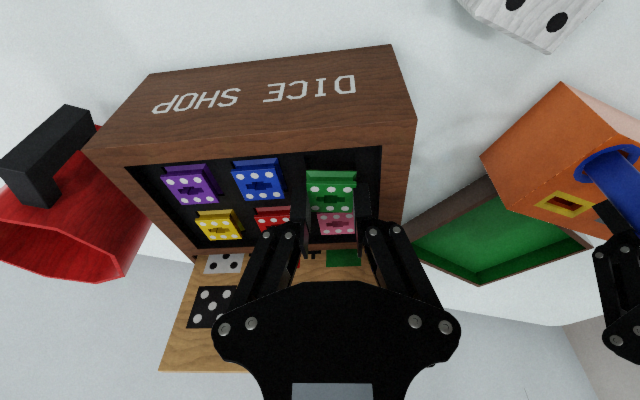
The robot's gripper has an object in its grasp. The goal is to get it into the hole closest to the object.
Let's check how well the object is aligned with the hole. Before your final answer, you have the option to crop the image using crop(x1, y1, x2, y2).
crop(270, 120, 380, 230)
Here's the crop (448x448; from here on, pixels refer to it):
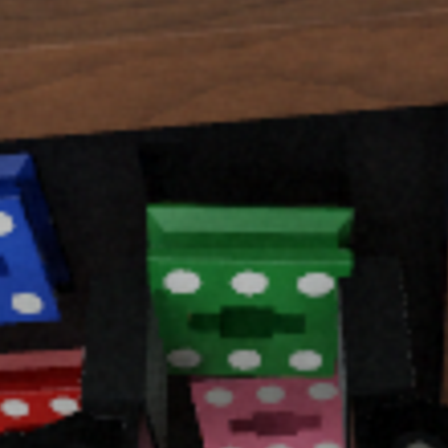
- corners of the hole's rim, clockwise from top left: (134, 143), (347, 126), (353, 273), (167, 285)
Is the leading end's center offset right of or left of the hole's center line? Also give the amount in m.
0.000 m
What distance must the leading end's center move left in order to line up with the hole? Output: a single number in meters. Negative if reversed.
0.000
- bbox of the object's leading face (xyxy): [154, 195, 346, 314]
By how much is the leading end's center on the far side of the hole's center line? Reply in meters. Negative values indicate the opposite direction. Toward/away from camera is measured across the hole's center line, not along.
0.000
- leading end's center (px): (246, 258)
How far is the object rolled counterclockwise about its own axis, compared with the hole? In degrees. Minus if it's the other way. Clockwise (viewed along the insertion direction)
-8
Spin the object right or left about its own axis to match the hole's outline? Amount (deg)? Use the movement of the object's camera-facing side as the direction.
8° left
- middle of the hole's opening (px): (250, 212)
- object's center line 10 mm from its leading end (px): (246, 317)
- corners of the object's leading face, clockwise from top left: (154, 195), (346, 198), (328, 314), (159, 311)
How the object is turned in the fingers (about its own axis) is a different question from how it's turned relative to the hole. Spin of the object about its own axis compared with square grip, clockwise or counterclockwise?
clockwise
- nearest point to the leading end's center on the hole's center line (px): (250, 258)
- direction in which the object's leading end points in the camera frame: [0.02, -0.80, 0.60]
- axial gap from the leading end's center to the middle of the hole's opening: 0.009 m
